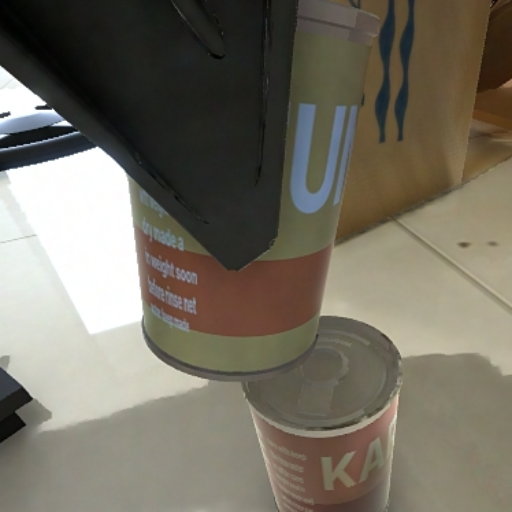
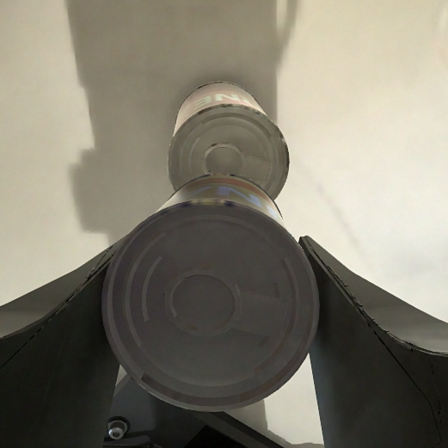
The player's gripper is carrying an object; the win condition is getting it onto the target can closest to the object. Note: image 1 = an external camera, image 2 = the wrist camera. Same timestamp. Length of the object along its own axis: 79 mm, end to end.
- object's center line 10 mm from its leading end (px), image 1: (234, 298)
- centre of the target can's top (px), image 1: (320, 364)

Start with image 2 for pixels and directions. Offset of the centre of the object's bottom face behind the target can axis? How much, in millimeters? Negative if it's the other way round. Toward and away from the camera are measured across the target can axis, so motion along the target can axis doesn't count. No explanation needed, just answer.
25.2

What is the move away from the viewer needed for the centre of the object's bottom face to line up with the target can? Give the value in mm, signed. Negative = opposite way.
-25.2
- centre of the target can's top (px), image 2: (228, 165)
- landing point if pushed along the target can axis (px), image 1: (243, 362)

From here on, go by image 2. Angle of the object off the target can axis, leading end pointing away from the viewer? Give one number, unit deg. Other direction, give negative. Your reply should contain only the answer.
14
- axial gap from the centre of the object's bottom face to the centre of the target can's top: 16.0 mm

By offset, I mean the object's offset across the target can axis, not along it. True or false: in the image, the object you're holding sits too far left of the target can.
True

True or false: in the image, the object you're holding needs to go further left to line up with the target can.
False
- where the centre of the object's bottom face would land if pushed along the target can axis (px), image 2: (218, 220)
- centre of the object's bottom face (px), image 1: (233, 326)
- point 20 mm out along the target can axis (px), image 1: (316, 316)
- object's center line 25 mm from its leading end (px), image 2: (218, 251)
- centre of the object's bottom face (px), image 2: (220, 236)
